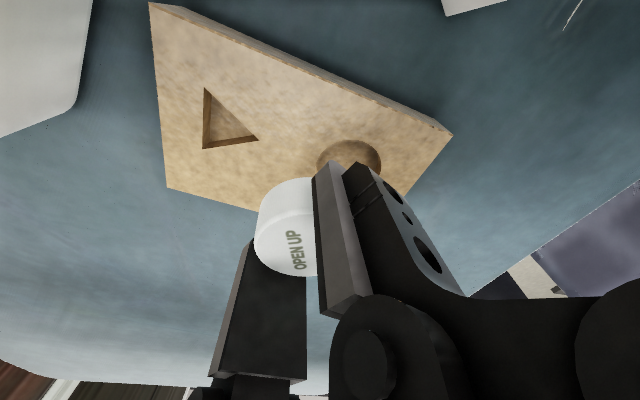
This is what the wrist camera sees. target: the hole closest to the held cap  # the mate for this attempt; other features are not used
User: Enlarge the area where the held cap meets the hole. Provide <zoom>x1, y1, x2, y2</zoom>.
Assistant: <zoom>170, 50, 430, 310</zoom>
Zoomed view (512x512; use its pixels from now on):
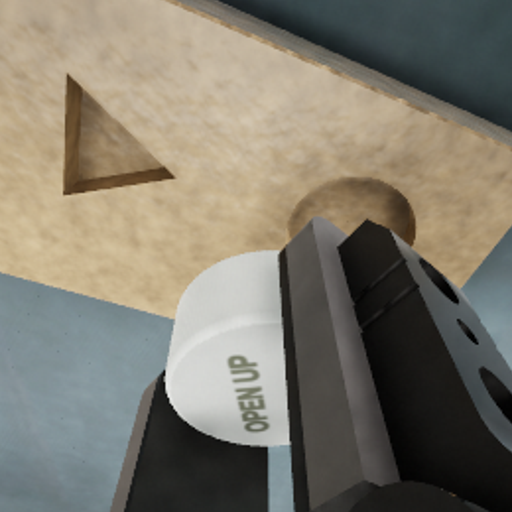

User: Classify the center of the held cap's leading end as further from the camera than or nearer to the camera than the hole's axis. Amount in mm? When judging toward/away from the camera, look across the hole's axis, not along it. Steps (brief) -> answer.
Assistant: Leading end at (270, 325), hole at (350, 237)
Gap along the axis ≈ 40.9 mm
Pushed straight in, it lands at (280, 210)
Its miss has a component of 32.0 px nearer to the camera
Scale that way ≈ 3.51 px/mm
Offset = 32.0 / 3.51 = 9.1 mm
Answer: 9.1 mm nearer

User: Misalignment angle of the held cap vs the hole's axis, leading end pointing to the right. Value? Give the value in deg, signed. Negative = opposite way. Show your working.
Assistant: Leading end at (270, 325)
10 mm back along its center line: (272, 372)
If it were straight, that would be at (266, 371)
The difference has a component of 5.1 px to the right
At about 6.59 px/mm, that's 5.1 / 6.59 = 0.8 mm
Its back end leans asin(0.8 / 10) = 5° that way, so its leading end points to the left
Answer: -5
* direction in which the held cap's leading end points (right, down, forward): [-0.07, -0.65, 0.76]
